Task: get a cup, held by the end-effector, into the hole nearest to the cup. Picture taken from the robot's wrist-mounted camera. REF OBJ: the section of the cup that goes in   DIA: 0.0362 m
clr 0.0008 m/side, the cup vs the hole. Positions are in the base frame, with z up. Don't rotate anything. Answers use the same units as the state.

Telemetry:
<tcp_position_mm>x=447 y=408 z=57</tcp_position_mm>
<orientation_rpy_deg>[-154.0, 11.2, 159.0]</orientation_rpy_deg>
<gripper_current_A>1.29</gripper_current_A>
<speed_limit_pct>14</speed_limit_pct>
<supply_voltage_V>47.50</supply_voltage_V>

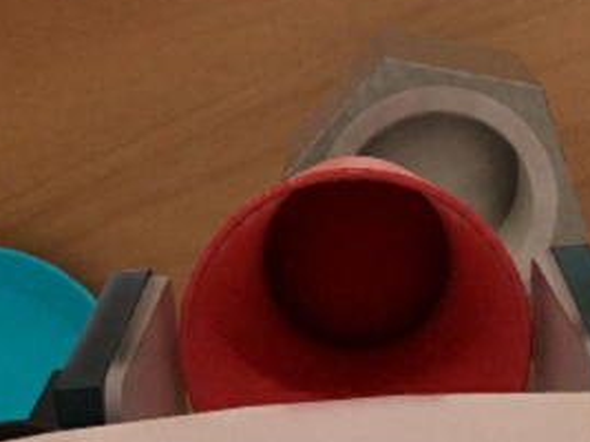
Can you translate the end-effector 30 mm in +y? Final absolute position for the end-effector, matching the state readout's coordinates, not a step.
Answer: x=447 y=438 z=57
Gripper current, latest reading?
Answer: 1.29 A
